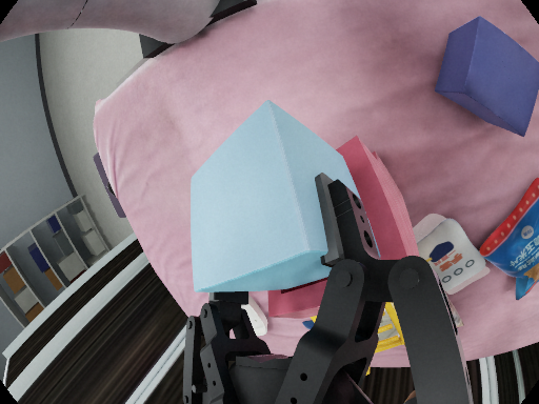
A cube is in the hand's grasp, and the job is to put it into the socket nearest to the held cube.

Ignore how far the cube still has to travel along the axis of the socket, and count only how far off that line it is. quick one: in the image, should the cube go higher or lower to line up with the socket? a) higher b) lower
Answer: b

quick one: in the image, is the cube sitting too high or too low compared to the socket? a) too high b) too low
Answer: a

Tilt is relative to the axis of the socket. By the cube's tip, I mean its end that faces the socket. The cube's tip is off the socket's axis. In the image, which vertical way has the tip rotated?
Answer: Up

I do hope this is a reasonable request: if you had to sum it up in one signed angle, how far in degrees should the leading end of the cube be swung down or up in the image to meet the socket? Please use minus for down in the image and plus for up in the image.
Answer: -7°

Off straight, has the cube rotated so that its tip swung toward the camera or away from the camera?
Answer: Away from the camera

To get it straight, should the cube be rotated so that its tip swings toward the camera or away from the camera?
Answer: Toward the camera

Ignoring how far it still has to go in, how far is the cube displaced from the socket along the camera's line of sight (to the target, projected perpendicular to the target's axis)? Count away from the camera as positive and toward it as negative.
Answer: -4 mm

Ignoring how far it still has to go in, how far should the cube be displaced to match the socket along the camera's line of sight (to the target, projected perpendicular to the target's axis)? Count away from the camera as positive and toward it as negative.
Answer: +4 mm
